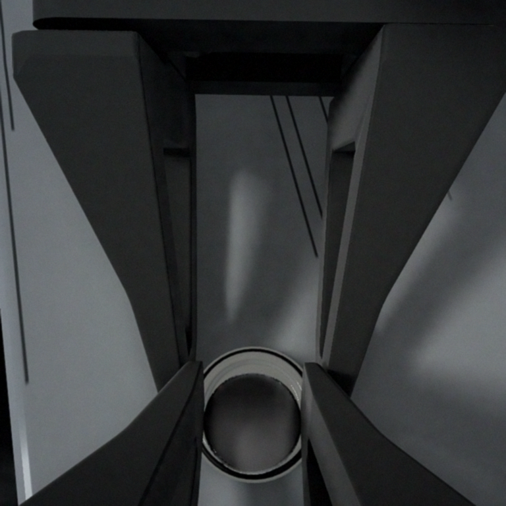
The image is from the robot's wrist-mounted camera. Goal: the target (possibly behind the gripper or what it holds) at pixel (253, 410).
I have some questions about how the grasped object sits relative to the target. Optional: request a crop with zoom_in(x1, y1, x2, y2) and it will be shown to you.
zoom_in(110, 216, 400, 506)
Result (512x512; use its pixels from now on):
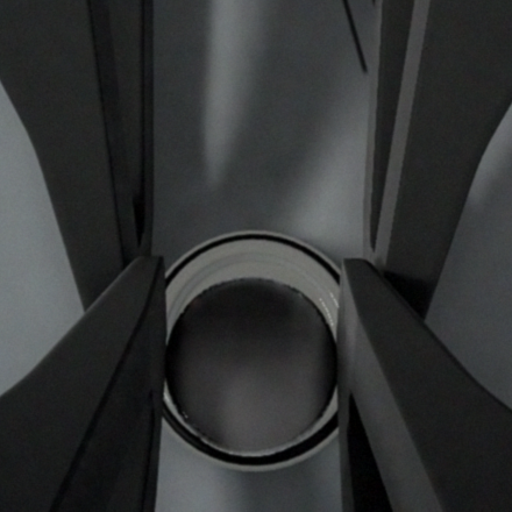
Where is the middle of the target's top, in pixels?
[253, 342]
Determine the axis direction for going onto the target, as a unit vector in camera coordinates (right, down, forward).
[0.01, 0.33, 0.94]
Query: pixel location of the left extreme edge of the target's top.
[148, 342]
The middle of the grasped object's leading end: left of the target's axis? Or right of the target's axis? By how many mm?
Left, 0.2 mm
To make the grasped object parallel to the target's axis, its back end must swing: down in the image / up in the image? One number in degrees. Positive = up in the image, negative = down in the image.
-5
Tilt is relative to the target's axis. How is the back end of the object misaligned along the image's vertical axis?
Tilted up
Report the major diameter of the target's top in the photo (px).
216 px
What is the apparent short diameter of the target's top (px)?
207 px
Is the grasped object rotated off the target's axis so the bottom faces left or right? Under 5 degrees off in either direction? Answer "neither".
neither
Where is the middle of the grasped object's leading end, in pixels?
[251, 365]
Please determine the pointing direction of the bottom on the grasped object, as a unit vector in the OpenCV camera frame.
[-0.01, 0.41, 0.91]
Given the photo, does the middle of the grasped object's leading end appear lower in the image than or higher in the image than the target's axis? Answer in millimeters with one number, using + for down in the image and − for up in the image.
2.8
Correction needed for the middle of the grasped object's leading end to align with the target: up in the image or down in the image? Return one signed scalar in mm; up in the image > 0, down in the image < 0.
2.8
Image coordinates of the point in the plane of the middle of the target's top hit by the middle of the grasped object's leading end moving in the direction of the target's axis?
[251, 366]
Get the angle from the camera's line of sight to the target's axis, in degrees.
4 degrees
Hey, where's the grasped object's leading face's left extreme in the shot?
[166, 365]
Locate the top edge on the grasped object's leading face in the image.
[251, 280]
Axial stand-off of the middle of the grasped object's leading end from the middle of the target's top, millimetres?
Can't tell exactly when looking along the axis: probably 0 to 6 mm. A look from the side would settle it.
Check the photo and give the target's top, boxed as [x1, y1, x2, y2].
[150, 238, 357, 453]
